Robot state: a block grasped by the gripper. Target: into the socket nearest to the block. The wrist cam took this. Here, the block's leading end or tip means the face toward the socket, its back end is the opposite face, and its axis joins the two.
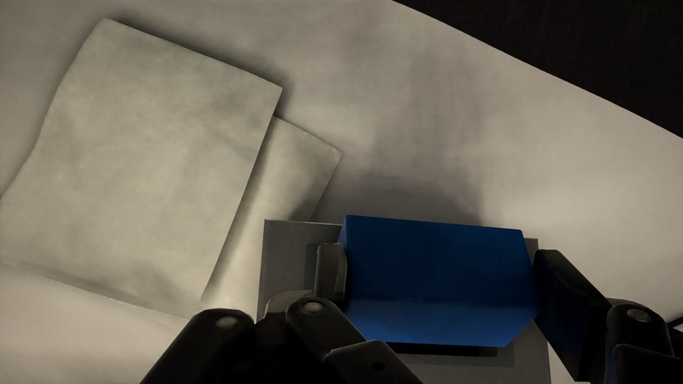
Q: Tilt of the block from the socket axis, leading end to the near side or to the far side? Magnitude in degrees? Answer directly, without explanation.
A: 10° to the near side

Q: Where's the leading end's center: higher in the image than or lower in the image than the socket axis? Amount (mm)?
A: 0.5 mm lower

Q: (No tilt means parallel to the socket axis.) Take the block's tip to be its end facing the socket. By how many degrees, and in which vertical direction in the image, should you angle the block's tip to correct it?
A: 18° up

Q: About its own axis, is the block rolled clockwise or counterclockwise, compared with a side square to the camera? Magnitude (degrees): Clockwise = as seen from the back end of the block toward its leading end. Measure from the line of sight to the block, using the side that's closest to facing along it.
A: 35° counterclockwise
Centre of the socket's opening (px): (409, 304)
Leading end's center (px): (415, 304)
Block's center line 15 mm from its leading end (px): (429, 282)
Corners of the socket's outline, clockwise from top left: (322, 253), (491, 263), (497, 357), (318, 350)
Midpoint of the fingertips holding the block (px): (432, 267)
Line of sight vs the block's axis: 33°
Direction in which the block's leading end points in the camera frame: [-0.19, 0.62, 0.76]
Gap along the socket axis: 6.6 mm
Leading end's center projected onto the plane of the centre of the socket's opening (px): (410, 306)
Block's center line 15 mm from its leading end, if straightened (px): (429, 298)
